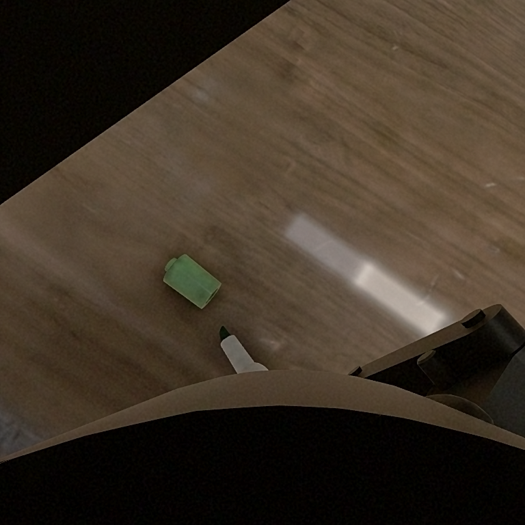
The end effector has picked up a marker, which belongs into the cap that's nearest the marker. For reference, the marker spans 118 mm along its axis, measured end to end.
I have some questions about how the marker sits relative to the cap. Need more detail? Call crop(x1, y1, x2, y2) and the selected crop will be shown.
crop(160, 260, 300, 400)
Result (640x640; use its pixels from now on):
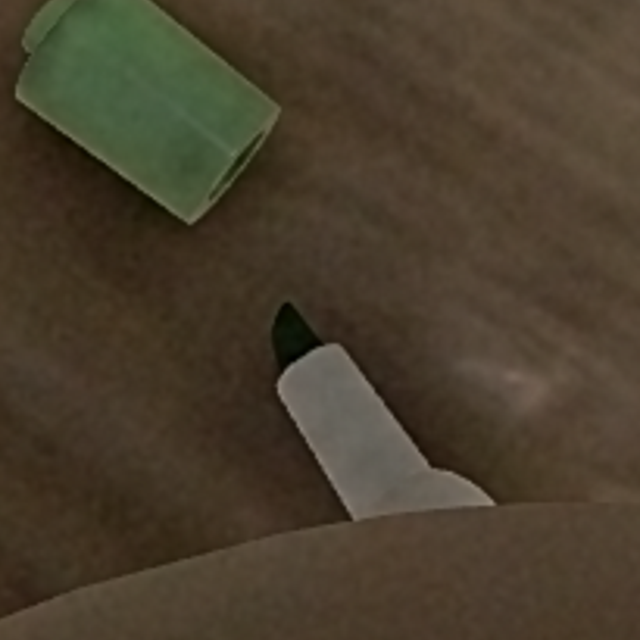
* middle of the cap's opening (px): (236, 166)
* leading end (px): (278, 309)
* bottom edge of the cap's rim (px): (207, 202)
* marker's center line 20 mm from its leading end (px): (383, 466)
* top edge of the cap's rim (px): (264, 130)
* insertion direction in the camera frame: [-0.79, -0.61, 0.04]
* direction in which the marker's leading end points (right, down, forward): [-0.57, -0.73, 0.37]
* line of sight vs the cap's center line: 84.4°
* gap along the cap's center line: 13.0 mm
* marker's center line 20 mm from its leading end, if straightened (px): (428, 426)
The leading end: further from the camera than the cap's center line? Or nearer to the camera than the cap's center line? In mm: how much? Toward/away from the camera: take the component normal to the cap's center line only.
Unclear from this view: somewhere between 9.0 mm nearer and 5.0 mm further. A closer look or another angle would help.
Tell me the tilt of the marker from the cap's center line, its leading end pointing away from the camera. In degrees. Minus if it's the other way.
17.4
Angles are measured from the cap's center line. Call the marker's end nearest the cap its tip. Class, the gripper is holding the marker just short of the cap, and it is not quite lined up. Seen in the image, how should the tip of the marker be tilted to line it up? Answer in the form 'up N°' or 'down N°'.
down 16.7°
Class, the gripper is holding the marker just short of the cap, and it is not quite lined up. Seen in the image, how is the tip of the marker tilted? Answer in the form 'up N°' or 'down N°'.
up 16.7°
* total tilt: 23.9°
